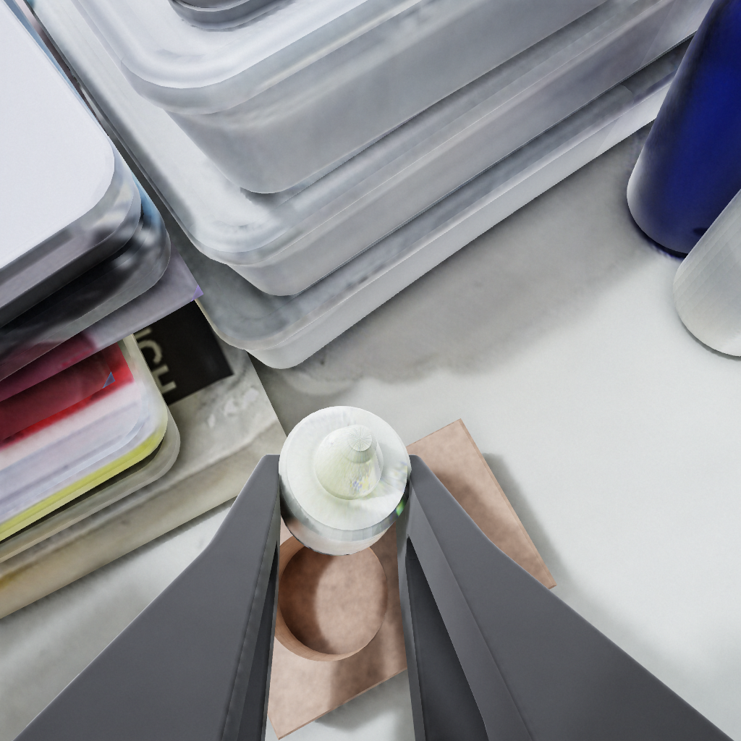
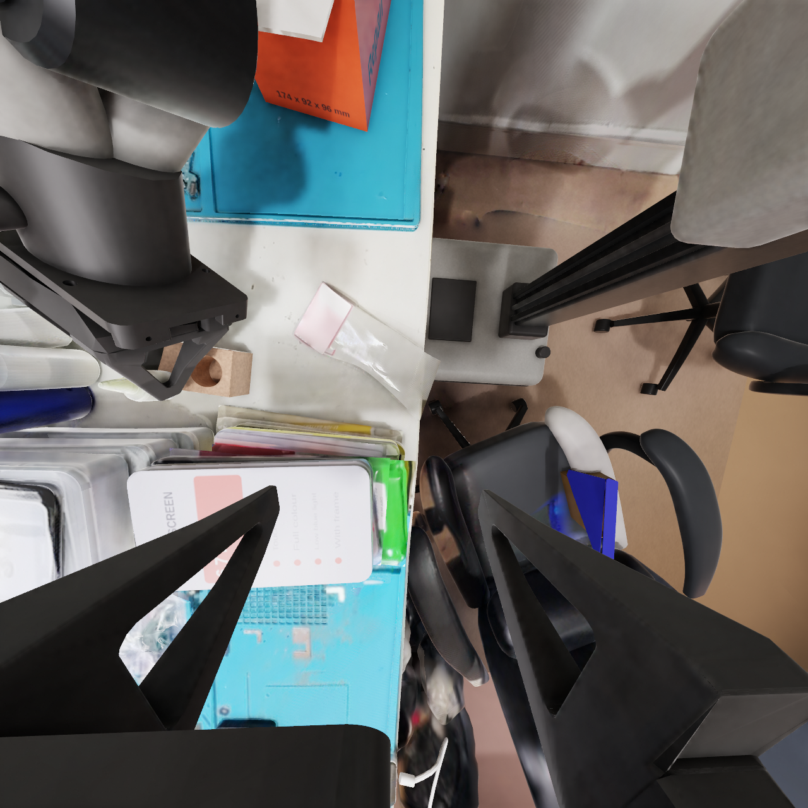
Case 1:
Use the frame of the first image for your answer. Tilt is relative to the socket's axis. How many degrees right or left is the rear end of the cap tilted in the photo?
9° right.
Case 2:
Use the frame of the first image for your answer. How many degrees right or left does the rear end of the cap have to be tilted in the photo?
9° left.
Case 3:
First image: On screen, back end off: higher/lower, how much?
Higher, 4°
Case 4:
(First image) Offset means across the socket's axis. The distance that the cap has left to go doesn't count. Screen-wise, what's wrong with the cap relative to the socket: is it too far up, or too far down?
It's too far up on the screen.
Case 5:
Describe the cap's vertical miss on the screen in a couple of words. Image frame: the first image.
Too far up
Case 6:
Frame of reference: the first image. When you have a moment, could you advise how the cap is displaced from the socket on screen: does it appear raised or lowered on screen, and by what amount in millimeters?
Raised, 17.1 mm
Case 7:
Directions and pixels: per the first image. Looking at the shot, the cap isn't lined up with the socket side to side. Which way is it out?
Right
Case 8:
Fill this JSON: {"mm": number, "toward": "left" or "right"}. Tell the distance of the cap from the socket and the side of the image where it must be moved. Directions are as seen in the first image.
{"mm": 4.7, "toward": "left"}
